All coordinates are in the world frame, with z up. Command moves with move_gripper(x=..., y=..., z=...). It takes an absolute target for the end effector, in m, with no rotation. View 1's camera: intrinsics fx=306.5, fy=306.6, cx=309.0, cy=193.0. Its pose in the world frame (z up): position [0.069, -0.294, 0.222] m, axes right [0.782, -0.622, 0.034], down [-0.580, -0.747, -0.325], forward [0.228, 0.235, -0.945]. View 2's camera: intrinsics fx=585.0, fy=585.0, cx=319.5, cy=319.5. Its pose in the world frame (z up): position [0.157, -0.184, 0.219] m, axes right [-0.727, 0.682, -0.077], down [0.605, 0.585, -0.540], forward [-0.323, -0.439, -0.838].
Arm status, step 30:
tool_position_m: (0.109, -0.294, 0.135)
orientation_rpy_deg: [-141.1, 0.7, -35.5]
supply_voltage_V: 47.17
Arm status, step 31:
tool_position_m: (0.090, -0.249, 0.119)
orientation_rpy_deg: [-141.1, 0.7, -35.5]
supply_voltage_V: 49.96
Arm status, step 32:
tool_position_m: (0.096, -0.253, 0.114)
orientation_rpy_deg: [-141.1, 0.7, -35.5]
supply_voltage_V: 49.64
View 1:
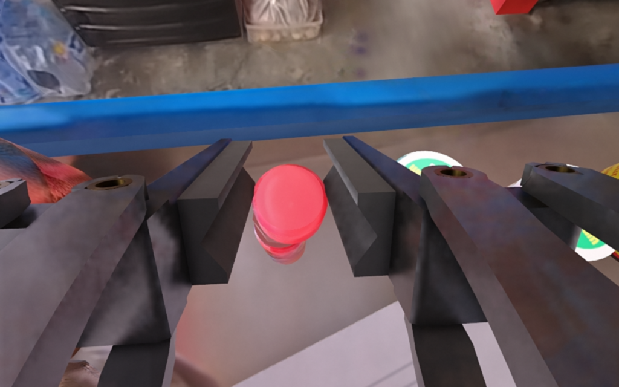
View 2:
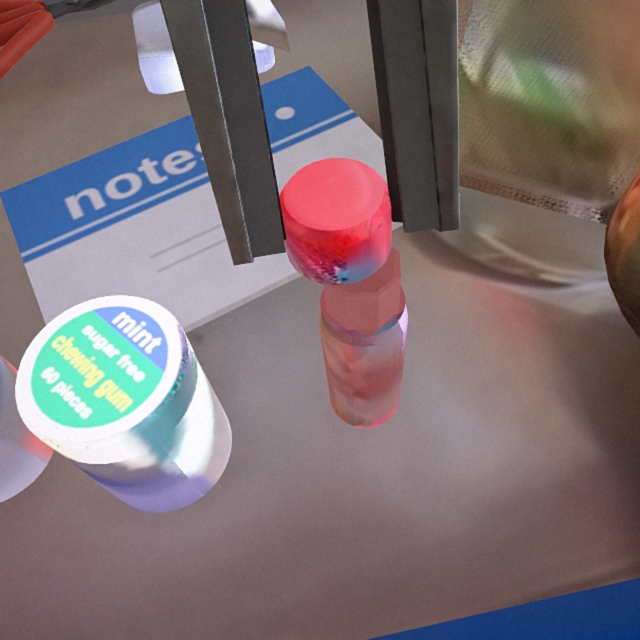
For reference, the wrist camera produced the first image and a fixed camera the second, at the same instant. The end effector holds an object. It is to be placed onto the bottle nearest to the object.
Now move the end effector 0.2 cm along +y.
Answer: move_gripper(x=0.096, y=-0.251, z=0.114)
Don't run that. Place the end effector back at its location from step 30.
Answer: move_gripper(x=0.109, y=-0.294, z=0.135)
